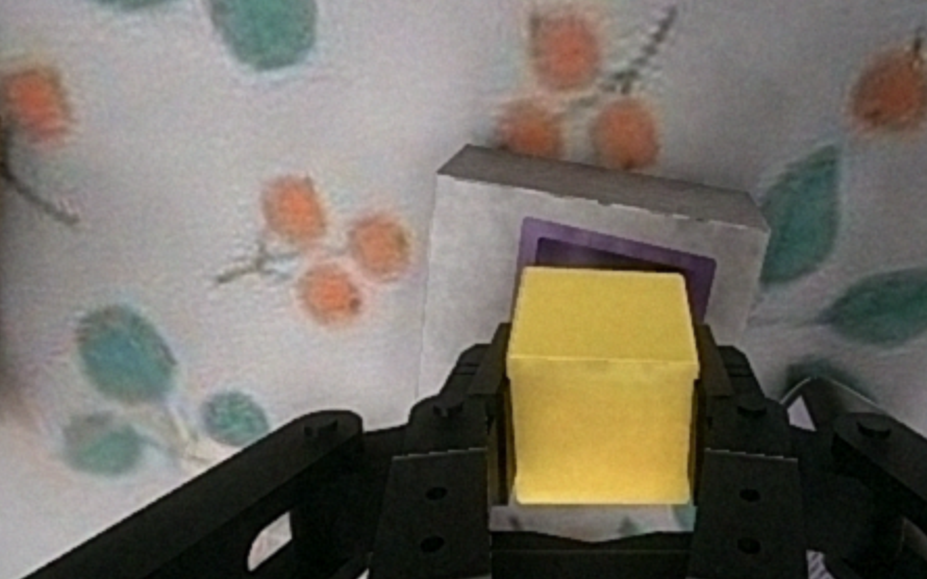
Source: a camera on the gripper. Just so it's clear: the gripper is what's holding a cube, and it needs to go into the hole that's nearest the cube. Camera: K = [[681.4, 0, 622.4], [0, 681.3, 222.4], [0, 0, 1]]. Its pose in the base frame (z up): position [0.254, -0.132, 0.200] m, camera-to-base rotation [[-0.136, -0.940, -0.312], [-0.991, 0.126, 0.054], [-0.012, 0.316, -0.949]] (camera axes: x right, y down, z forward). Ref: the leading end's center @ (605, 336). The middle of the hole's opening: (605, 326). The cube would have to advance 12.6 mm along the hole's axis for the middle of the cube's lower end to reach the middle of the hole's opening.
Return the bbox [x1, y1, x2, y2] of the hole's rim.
[517, 237, 699, 408]

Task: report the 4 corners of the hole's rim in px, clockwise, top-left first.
(538, 237), (699, 264), (667, 408), (517, 384)

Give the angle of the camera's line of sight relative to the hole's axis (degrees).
27.1°

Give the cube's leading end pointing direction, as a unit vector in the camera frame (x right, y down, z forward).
[-0.01, -0.42, 0.91]

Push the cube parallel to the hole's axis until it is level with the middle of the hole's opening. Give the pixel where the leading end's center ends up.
(606, 312)

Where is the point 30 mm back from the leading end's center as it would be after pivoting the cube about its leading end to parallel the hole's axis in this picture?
(599, 409)

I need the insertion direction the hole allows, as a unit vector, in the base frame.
[0.00, 0.00, -1.00]

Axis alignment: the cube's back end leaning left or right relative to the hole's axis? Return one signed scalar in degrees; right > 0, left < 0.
1.5

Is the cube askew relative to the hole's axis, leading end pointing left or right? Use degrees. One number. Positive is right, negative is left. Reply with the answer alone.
-1.5

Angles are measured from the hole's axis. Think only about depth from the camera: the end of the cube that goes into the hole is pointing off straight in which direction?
Toward the camera

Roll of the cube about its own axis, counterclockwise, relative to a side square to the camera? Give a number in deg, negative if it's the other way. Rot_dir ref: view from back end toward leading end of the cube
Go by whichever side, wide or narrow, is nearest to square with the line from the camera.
2.4

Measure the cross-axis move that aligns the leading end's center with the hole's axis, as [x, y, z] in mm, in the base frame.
[-3.7, 0.9, 0.0]

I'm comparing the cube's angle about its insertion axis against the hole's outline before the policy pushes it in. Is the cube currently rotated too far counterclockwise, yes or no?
Yes.

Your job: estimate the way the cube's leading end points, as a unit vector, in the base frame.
[0.11, 0.00, -0.99]

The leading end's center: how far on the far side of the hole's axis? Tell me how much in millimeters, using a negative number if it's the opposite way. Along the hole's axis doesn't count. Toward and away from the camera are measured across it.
-3.8
